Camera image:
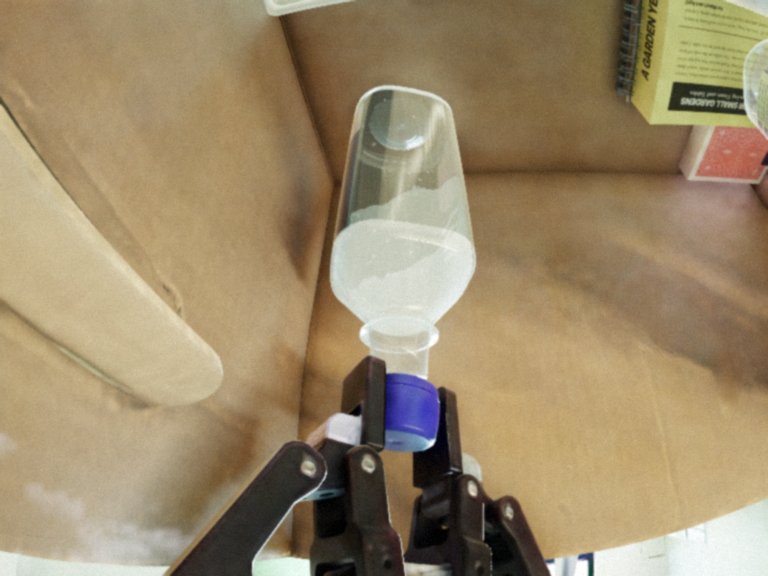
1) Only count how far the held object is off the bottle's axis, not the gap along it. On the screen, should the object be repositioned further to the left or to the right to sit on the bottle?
It should be repositioned further to the left.
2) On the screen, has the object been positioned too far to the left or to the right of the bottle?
It has been positioned too far to the right.
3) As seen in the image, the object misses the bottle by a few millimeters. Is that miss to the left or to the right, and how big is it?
To the right, 1.5 mm
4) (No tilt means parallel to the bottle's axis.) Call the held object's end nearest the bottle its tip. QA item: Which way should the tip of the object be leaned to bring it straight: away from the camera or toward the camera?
The tip should be leaned 7.9° toward the camera.
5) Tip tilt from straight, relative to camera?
7.9° away from the camera.
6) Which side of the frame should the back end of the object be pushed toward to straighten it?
Right
